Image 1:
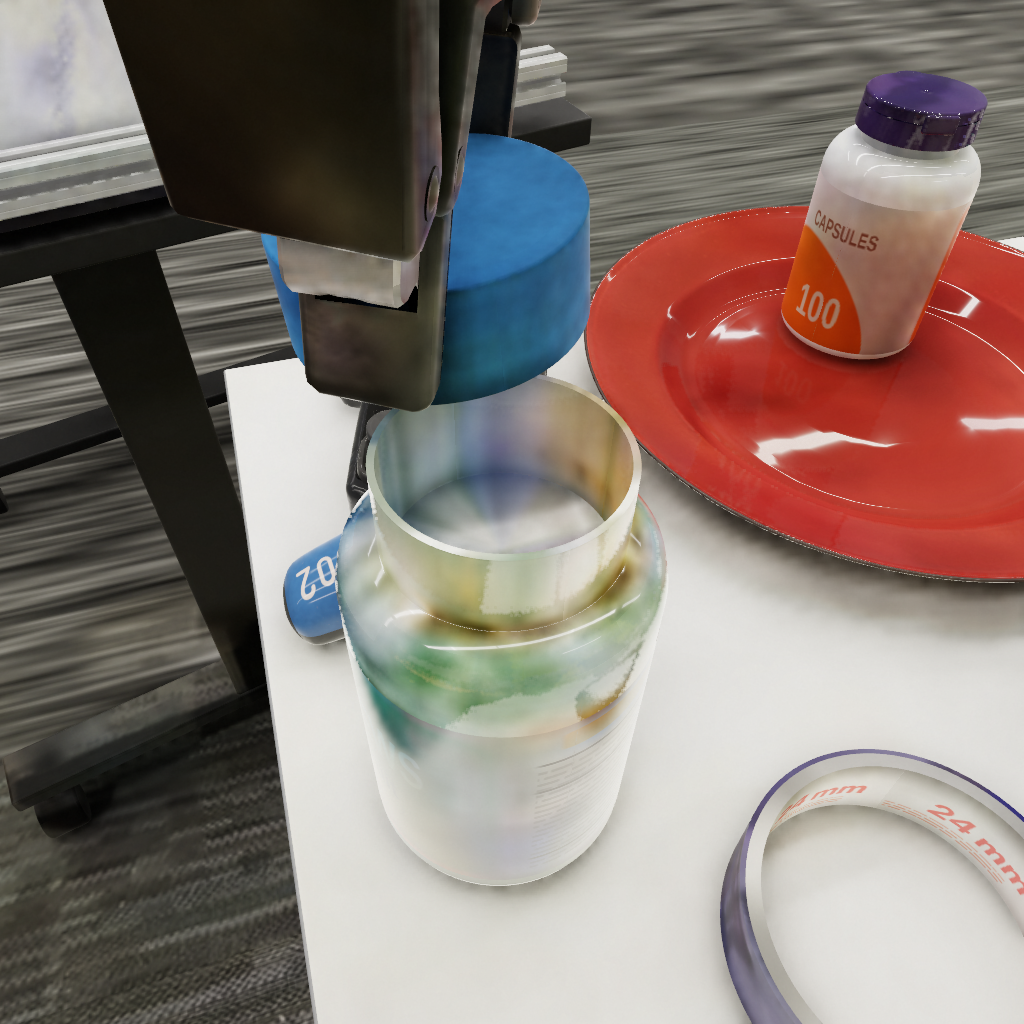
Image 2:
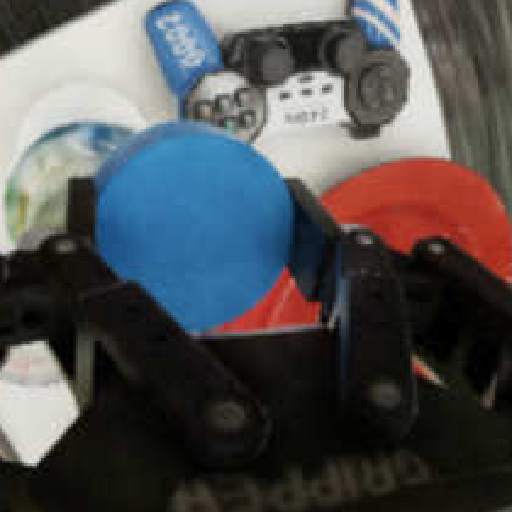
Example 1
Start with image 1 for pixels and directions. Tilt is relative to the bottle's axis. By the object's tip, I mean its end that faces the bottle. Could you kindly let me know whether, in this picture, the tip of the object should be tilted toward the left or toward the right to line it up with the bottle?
The tip should be tilted toward the left.
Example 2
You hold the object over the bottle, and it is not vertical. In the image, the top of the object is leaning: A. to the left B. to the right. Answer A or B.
A
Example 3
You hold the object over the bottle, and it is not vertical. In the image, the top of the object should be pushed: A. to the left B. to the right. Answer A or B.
B
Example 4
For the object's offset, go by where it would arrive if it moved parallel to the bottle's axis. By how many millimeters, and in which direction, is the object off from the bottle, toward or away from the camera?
27 mm away from the camera
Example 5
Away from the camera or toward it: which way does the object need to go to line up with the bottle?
toward
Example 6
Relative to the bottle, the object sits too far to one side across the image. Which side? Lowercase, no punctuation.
left
